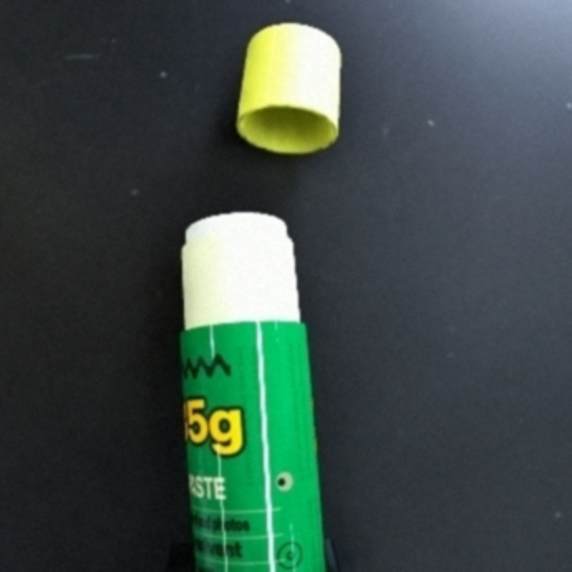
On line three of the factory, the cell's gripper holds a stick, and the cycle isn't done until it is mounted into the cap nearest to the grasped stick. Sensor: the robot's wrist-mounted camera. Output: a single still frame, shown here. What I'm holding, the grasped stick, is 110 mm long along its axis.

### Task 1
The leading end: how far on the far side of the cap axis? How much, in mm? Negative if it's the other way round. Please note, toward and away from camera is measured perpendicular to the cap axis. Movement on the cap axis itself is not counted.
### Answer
-15
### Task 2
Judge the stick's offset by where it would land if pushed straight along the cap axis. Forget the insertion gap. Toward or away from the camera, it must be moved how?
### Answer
Away from the camera
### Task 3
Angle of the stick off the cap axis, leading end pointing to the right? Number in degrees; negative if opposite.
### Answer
-10
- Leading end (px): (235, 228)
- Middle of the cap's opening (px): (286, 131)
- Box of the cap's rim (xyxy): [241, 106, 333, 152]
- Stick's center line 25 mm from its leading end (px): (242, 329)
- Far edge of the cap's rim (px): (283, 151)
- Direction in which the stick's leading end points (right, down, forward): [-0.07, -0.95, 0.29]
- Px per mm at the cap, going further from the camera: 1.6
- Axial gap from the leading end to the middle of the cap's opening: 37 mm
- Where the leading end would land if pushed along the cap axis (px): (252, 100)
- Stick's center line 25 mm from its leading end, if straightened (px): (223, 329)
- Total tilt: 10 deg
